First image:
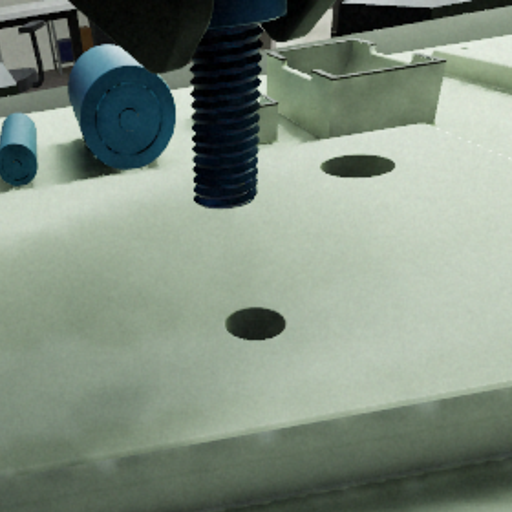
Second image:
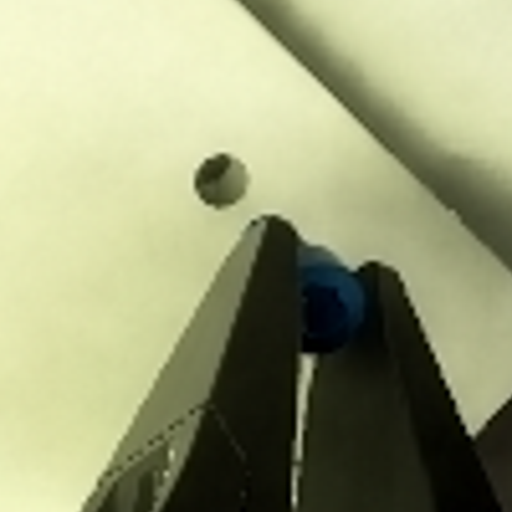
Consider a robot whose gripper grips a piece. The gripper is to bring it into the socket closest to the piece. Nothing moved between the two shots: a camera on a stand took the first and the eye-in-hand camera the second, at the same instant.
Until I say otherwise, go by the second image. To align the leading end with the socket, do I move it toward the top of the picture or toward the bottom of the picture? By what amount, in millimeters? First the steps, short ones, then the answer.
Leading end at (267, 239), socket at (222, 181)
Gap along the axis ≈ 20.1 mm
Pushed straight in, it lands at (237, 200)
Its miss has a component of 19.7 px toward the bottom of the picture
Scale that way ≈ 5.79 px/mm
Offset = 19.7 / 5.79 = 3.4 mm
Final answer: Up, 3.4 mm

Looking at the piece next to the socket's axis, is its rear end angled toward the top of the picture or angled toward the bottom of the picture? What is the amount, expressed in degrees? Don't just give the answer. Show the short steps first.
Leading end at (267, 239)
20 mm back along its center line: (301, 287)
If it were straight, that would be at (304, 289)
The difference has a component of 1.5 px toward the top of the picture
At about 6.92 px/mm, that's 1.5 / 6.92 = 0.2 mm
Its rear end leans asin(0.2 / 20) = 1° that way, so its leading end points toward the bottom of the picture
Final answer: Up, 1°

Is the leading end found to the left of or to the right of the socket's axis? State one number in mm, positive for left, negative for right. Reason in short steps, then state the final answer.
Leading end at (267, 239), socket at (222, 181)
Gap along the axis ≈ 20.1 mm
Pushed straight in, it lands at (237, 200)
Its miss has a component of 14.7 px right
Scale that way ≈ 5.92 px/mm
Offset = 14.7 / 5.92 = 2.5 mm
Final answer: -2.5

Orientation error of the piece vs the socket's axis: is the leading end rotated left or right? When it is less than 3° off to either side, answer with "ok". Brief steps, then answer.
Leading end at (267, 239)
20 mm back along its center line: (301, 287)
If it were straight, that would be at (304, 289)
The difference has a component of 2.6 px left
At about 7.25 px/mm, that's 2.6 / 7.25 = 0.4 mm
Its rear end leans asin(0.4 / 20) = 1° that way, so its leading end points right
Final answer: ok

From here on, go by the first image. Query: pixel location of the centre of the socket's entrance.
(255, 322)

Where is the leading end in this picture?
(225, 198)

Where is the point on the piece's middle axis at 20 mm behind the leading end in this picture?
(225, 22)

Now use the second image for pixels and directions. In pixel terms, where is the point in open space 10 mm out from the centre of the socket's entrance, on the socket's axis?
(235, 199)

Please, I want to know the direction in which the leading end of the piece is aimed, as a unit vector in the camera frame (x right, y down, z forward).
[-0.26, -0.38, 0.89]

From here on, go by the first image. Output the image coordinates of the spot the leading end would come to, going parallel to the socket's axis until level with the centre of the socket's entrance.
(227, 325)

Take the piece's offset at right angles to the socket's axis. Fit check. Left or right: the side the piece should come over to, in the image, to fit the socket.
Right

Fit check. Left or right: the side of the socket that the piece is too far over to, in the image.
Left
